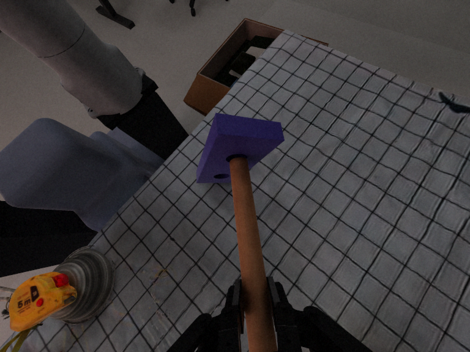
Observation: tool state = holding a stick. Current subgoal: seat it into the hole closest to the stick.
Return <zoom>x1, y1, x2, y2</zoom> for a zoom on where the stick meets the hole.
<zoom>190, 150, 290, 250</zoom>
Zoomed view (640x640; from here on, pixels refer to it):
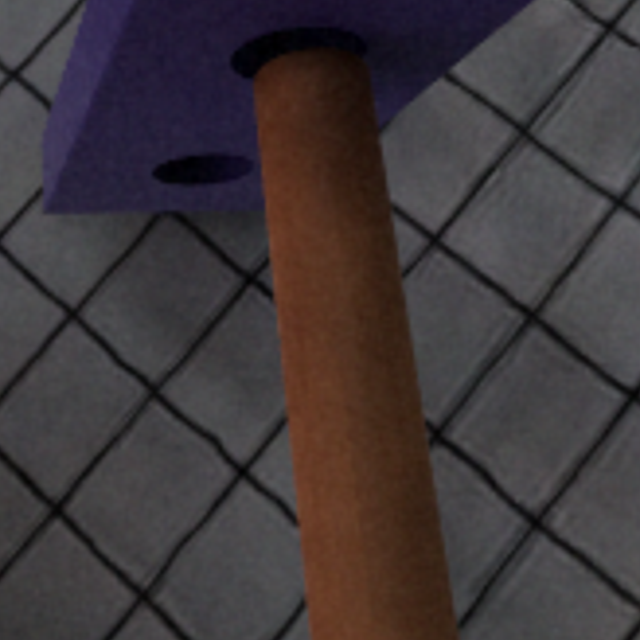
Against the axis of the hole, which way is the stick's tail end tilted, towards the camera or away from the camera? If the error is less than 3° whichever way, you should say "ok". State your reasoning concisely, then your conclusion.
If it were straight, the stick would be seen about 68° from end-on
It's seen about 62° from end-on
Its tail end leans 68 - 62 = 6° towards the camera, so its leading end points away from the camera
=> towards
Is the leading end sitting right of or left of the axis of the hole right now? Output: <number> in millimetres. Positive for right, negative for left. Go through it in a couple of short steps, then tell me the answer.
Leading end at (310, 75), hole at (298, 56)
Gap along the axis ≈ 4.3 mm
Pushed straight in, it lands at (308, 56)
Its miss has a component of 9.6 px right
Scale that way ≈ 4.77 px/mm
Offset = 9.6 / 4.77 = 2.0 mm
=> 2.0
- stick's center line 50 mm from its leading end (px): (341, 307)
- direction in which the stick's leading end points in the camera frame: [-0.11, -0.91, 0.39]
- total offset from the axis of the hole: 2.0 mm
